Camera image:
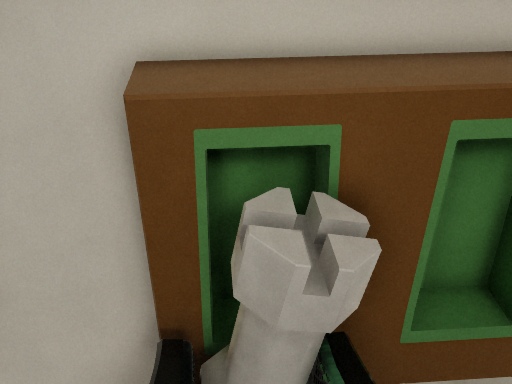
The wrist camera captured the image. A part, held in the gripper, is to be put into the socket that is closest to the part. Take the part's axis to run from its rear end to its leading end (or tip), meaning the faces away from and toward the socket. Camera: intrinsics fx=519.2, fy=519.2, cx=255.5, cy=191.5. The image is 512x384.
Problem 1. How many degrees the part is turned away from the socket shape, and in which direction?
12° clockwise
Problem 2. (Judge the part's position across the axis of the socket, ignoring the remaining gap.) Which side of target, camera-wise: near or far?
Far.
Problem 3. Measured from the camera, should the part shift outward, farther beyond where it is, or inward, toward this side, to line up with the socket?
Inward
